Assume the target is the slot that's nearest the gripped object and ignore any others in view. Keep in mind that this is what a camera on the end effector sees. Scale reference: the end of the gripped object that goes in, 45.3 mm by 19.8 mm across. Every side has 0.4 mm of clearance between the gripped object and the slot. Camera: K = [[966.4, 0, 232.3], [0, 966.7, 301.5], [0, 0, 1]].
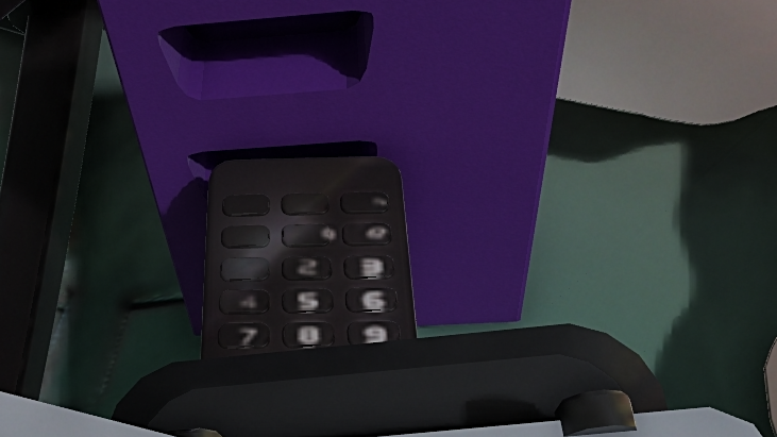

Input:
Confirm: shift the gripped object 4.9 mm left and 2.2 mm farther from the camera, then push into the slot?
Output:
No. Tilt the gripped object's tail end 4° closer to the camera, pivoting on its leading end. Roll it 5° counterclockwise, as seen from its tail end. Then make that move, and push it straight in.
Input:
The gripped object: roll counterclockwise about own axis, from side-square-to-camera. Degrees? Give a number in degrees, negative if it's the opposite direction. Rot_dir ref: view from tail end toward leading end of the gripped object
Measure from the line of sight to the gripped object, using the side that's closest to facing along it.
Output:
-1
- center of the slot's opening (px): [284, 176]
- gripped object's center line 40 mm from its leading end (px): [307, 318]
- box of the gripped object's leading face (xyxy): [219, 153, 390, 204]
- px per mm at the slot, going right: 4.0
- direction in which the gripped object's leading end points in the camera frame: [0.02, -0.84, 0.55]
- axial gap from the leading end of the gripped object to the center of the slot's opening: 3.4 mm
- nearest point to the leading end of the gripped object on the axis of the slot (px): [283, 186]
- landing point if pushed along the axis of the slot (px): [303, 170]
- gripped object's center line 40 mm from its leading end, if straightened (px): [303, 310]
